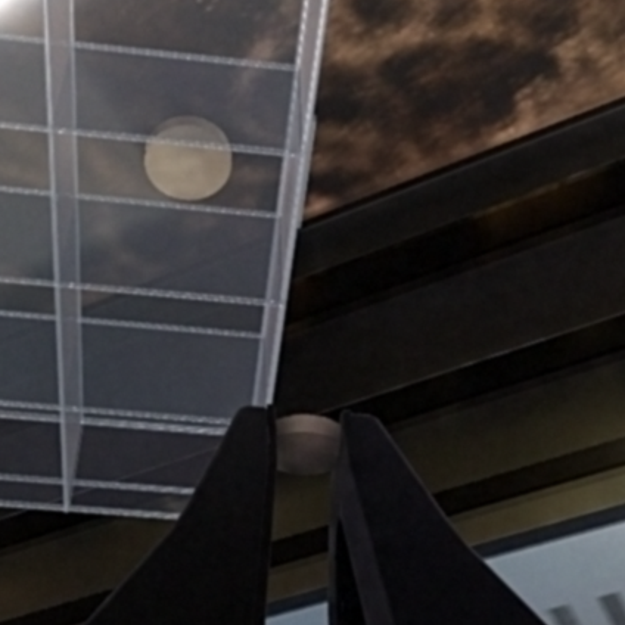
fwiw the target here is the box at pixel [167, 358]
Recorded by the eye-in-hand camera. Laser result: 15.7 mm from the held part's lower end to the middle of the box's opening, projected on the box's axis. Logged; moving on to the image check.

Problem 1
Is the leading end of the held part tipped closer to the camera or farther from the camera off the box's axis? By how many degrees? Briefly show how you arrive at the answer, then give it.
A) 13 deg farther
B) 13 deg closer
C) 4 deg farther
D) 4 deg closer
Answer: Leading end at [304, 428]
10 mm back along its center line: [303, 496]
If it were straight, that would be at [304, 486]
The difference has a component of 11.4 px farther from the camera
At about 4.89 px/mm, that's 11.4 / 4.89 = 2.3 mm
Its rear end leans asin(2.3 / 10) = 13° that way, so its leading end points closer to the camera
Final answer: B
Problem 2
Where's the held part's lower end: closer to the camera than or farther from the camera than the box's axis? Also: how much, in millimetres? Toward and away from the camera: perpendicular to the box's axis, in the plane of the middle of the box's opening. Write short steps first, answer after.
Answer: Leading end at [304, 428], box at [167, 358]
Gap along the axis ≈ 15.7 mm
Pushed straight in, it lands at [304, 347]
Its miss has a component of 18.9 px closer to the camera
Scale that way ≈ 4.96 px/mm
Offset = 18.9 / 4.96 = 3.8 mm
Final answer: Closer, 3.8 mm
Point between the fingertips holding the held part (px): [304, 441]
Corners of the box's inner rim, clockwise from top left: [59, 286], [278, 305], [263, 422], [64, 406]
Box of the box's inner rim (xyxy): [59, 286, 278, 422]
